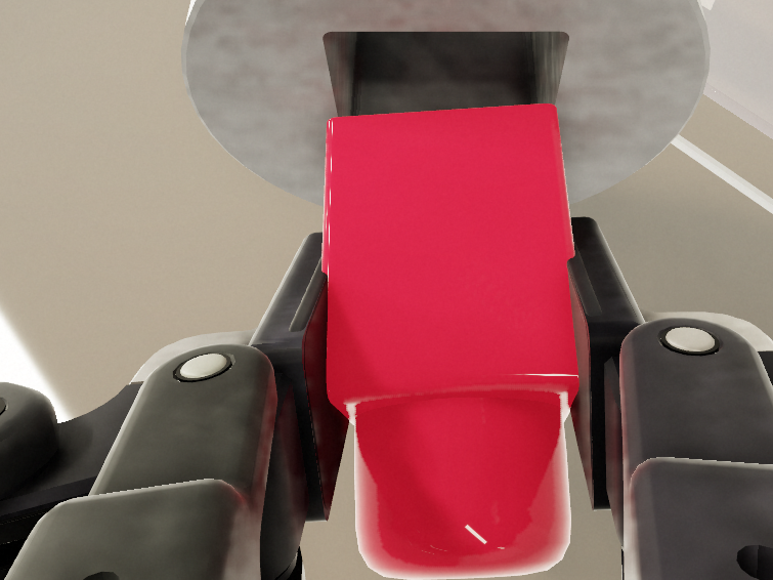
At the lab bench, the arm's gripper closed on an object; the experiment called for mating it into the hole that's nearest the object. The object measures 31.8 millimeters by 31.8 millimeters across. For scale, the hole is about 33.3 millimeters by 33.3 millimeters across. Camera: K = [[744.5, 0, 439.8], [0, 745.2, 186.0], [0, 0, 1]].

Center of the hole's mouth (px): (445, 107)
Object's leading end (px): (446, 163)
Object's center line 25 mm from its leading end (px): (454, 320)
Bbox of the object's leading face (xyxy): [324, 101, 557, 211]
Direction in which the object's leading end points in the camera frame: [-0.04, -0.90, 0.44]

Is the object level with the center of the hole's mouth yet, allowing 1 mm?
No
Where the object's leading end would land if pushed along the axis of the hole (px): (446, 131)
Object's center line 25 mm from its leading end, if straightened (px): (448, 315)

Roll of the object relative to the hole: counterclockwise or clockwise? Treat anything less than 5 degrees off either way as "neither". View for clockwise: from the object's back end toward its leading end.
neither

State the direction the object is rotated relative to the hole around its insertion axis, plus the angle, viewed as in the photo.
counterclockwise, 3.8°

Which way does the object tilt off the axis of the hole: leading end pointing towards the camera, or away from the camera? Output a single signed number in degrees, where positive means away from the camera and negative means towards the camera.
-5.1

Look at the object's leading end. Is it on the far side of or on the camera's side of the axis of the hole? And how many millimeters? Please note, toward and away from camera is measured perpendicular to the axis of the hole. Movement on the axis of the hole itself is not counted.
6.2 mm to the far side

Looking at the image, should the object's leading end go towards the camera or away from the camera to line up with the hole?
Towards

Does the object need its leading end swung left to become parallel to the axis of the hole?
No

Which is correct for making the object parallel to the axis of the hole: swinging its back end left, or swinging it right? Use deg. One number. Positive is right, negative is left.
-1.9

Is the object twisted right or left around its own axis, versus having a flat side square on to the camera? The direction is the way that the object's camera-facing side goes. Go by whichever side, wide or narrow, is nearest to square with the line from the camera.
Left

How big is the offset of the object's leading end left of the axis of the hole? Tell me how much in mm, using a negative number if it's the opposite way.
-0.2
